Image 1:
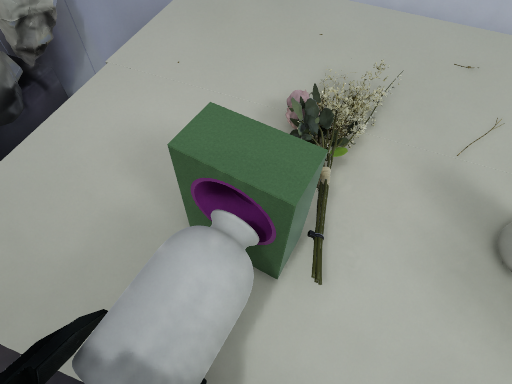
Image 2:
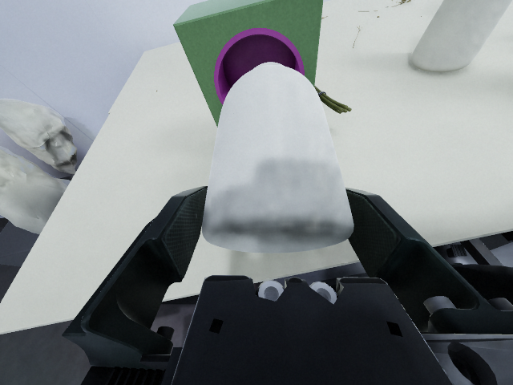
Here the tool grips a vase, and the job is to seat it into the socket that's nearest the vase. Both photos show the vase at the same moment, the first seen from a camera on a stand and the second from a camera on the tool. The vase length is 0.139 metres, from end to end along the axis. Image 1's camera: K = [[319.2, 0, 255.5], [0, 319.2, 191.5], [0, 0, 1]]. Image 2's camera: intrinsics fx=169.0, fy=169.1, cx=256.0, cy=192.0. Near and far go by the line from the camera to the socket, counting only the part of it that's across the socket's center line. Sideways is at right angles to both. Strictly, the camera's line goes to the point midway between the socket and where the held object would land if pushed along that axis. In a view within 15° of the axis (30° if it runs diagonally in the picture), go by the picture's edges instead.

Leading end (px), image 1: [235, 226]
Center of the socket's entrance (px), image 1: [231, 213]
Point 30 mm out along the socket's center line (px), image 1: [212, 241]
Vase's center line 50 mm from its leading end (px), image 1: [200, 278]
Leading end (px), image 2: [268, 90]
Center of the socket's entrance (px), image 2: [259, 86]
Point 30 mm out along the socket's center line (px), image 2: [259, 104]
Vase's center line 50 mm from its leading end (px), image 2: [270, 128]
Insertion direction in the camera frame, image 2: [0.01, -0.84, 0.54]
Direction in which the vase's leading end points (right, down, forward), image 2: [0.01, -0.88, 0.47]
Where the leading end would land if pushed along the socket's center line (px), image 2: [268, 85]
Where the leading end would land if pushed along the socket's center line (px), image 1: [241, 218]
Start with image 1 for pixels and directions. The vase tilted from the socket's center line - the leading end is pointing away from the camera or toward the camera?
Toward
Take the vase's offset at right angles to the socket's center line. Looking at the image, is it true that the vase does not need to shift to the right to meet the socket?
Yes
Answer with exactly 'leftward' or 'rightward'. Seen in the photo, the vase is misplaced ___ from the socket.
rightward
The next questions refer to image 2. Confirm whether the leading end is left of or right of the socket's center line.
Right
